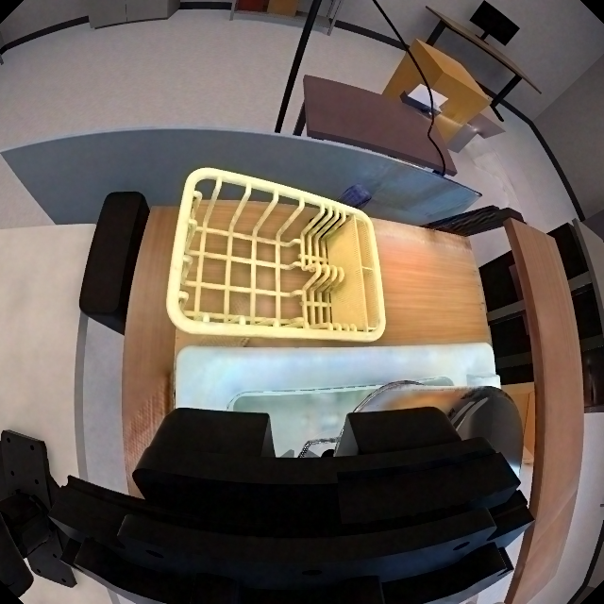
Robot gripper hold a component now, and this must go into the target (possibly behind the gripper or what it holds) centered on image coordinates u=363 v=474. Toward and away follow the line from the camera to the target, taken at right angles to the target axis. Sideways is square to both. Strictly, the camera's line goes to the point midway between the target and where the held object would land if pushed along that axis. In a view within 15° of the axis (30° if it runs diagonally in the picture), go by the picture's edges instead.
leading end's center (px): x=399, y=453
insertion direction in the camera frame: [-0.25, 0.28, 0.93]
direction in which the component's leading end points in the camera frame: [-0.35, 0.21, 0.91]
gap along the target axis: 17.0 mm
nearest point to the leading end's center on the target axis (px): x=375, y=481
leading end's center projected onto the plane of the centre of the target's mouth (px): x=385, y=449

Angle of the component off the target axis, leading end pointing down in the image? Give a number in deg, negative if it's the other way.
0

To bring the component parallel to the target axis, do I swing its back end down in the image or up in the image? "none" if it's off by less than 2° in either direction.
none

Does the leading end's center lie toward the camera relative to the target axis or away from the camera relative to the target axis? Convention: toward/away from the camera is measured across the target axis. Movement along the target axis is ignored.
away

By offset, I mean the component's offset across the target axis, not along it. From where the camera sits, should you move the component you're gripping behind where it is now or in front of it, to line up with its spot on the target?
In front

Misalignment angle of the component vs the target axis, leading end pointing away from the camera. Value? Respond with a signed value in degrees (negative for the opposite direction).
-7

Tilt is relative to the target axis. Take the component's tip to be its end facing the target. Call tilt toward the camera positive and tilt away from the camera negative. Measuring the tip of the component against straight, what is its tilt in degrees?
+7°

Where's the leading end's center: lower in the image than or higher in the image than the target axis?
higher

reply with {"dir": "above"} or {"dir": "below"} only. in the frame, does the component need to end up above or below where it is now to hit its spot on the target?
{"dir": "below"}
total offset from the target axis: 22.5 mm
